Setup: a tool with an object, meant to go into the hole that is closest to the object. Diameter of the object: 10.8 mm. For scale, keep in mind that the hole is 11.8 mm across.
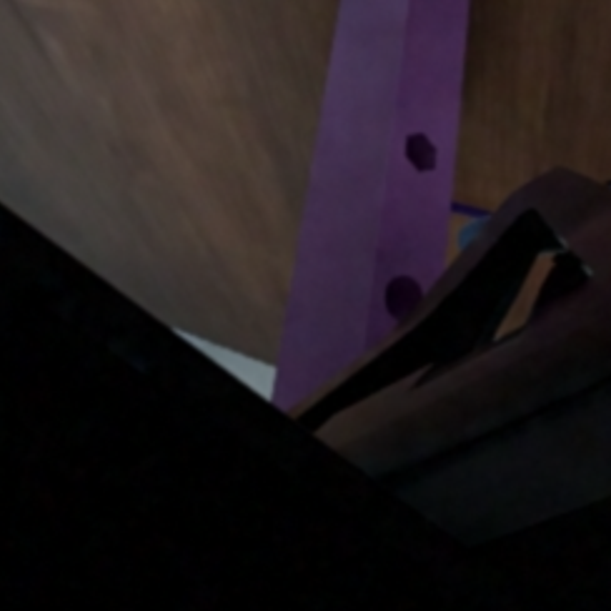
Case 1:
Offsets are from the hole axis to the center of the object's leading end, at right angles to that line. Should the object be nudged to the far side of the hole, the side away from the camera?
Yes
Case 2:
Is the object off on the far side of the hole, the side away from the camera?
No
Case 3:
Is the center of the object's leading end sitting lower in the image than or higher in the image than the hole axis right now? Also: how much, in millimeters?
8 mm higher
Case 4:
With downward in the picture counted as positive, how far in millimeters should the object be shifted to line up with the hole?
+8 mm
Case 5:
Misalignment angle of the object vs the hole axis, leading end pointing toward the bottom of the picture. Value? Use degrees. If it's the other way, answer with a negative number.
-3.4
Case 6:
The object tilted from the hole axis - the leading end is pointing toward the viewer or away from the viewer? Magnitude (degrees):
6.2 degrees away
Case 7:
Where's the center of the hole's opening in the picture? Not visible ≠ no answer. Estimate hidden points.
x=405, y=299
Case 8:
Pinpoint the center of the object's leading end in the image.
x=473, y=241
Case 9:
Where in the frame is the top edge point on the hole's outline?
x=398, y=275
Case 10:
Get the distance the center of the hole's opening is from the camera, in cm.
15.5 cm
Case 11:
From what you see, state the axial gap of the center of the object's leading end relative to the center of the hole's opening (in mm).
30
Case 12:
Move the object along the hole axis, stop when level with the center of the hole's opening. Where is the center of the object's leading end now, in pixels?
x=386, y=268
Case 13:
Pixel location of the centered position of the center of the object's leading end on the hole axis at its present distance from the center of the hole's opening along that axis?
x=493, y=277
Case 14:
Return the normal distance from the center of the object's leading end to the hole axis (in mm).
9
